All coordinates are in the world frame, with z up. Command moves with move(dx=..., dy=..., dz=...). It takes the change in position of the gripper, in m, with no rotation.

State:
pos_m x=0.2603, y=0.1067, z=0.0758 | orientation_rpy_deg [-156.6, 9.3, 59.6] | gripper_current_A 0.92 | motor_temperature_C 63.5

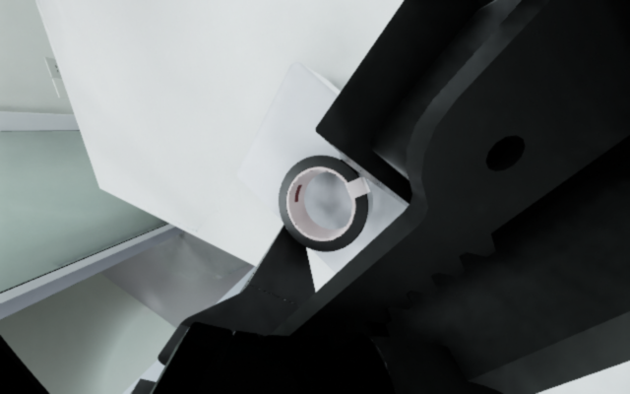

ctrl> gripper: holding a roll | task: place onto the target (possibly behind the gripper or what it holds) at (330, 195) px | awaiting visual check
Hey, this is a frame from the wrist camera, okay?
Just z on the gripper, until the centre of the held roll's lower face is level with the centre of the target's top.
move(dx=0.0000, dy=0.0000, dz=-0.0144)
